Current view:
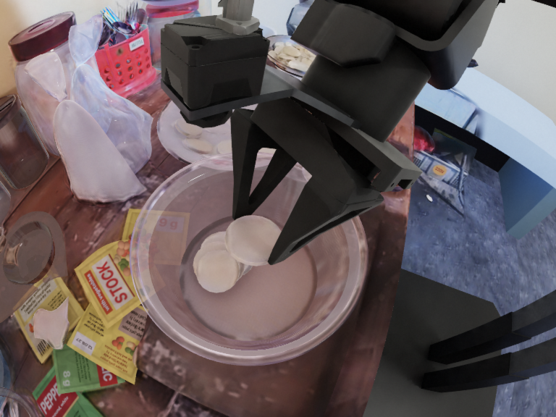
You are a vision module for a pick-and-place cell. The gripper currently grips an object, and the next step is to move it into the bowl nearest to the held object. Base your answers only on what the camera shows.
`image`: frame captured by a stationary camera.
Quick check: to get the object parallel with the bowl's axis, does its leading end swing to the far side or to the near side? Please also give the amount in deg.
far side, 6°
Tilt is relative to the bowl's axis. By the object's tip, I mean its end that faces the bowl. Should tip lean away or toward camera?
away
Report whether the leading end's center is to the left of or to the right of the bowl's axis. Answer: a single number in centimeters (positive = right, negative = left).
0.34
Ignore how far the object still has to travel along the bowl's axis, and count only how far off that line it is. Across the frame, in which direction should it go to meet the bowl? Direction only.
left
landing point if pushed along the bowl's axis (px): x=253, y=245
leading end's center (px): x=253, y=241
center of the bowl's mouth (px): x=249, y=236
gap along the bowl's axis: 0.54 cm
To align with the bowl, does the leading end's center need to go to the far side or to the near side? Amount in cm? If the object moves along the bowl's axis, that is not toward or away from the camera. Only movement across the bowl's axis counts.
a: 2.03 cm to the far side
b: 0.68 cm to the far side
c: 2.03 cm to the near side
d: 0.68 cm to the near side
b
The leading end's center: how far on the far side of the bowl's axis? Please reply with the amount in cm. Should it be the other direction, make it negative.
-0.68
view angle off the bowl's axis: 30°
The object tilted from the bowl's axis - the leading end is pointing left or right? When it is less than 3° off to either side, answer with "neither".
left
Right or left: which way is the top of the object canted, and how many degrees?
Right, 7 degrees
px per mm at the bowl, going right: 1.4
